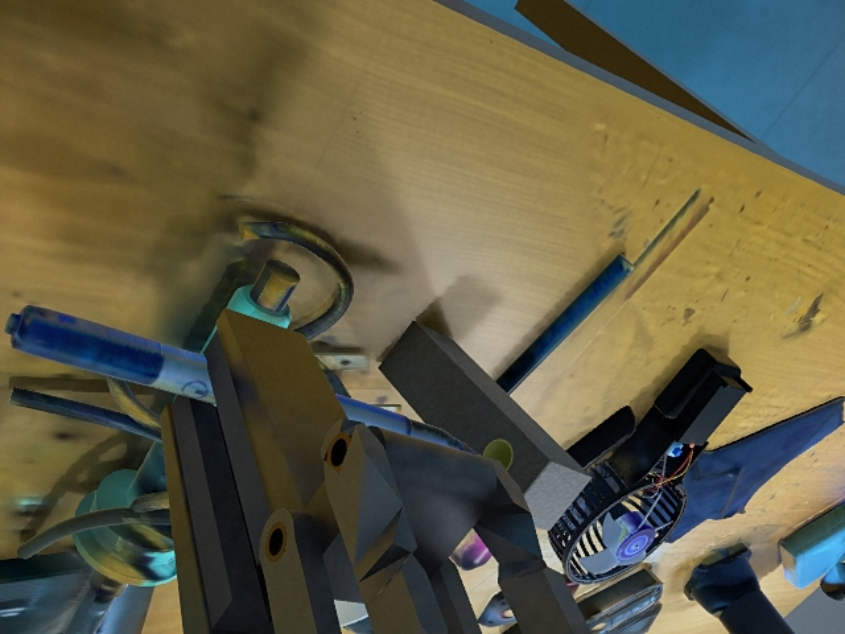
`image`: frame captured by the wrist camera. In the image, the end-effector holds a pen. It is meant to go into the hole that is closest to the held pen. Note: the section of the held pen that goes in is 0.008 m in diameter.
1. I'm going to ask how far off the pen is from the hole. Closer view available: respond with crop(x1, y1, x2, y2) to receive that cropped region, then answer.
crop(460, 390, 600, 530)
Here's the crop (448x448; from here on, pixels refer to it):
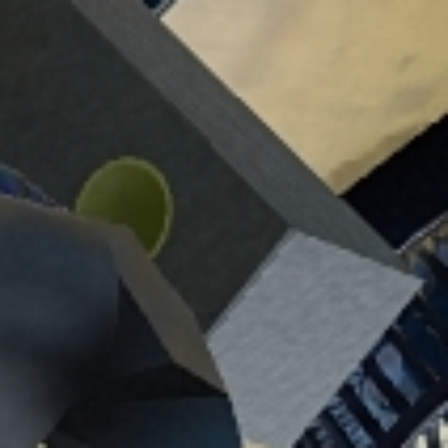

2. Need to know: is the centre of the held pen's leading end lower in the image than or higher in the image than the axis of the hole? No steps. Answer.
lower

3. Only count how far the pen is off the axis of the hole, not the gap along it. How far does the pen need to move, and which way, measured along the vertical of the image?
2 mm toward the top

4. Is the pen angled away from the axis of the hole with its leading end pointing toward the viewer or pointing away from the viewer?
toward

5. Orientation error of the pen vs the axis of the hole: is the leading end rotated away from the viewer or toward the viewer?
toward

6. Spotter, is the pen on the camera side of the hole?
Yes

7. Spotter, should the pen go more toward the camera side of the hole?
No
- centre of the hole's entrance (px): (122, 215)
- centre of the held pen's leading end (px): (63, 214)
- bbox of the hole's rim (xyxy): [78, 163, 167, 269]
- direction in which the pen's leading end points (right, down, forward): [0.77, 0.31, 0.56]
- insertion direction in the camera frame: [0.63, 0.33, 0.71]
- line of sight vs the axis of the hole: 36°
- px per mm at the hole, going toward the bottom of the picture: 10.6
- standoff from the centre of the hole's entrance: 2.0 cm
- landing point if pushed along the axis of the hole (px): (185, 258)
